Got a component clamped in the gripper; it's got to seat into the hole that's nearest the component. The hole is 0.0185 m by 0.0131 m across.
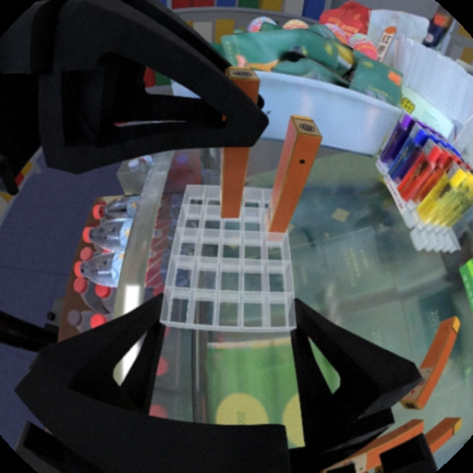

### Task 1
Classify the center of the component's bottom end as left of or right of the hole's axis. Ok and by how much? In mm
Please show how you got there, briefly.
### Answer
Bottom at (229, 207), hole at (232, 218)
Gap along the axis ≈ 7.1 mm
Pushed straight in, it lands at (228, 214)
Its miss has a component of 4.3 px left
Scale that way ≈ 1.55 px/mm
Offset = 4.3 / 1.55 = 2.8 mm
=> 2.8 mm left
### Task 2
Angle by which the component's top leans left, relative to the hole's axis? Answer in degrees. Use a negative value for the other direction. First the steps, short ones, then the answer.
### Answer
Bottom at (229, 207)
50 mm back along its center line: (235, 137)
If it were straight, that would be at (233, 136)
The difference has a component of 2.3 px right
At about 2.21 px/mm, that's 2.3 / 2.21 = 1.0 mm
Its top leans asin(1.0 / 50) = 1° that way, so its bottom points left
=> -1
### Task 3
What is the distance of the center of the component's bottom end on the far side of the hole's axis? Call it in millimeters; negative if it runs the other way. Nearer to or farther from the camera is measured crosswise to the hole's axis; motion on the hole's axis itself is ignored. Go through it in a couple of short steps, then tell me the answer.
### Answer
Bottom at (229, 207), hole at (232, 218)
Gap along the axis ≈ 7.1 mm
Pushed straight in, it lands at (228, 214)
Its miss has a component of 3.1 px away from the camera
Scale that way ≈ 1.22 px/mm
Offset = 3.1 / 1.22 = 2.5 mm
=> +2.5
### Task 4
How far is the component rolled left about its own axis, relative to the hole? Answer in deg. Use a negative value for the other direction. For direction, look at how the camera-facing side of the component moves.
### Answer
-7
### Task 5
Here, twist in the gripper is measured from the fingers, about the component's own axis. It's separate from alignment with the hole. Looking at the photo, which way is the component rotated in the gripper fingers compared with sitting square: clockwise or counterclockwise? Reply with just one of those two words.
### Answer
counterclockwise
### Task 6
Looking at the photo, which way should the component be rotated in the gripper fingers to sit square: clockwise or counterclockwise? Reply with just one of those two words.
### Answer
clockwise
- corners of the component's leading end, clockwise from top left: (219, 197), (237, 197), (239, 218), (220, 219)
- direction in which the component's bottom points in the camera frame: [-0.08, 0.53, 0.84]
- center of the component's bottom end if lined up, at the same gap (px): (233, 210)
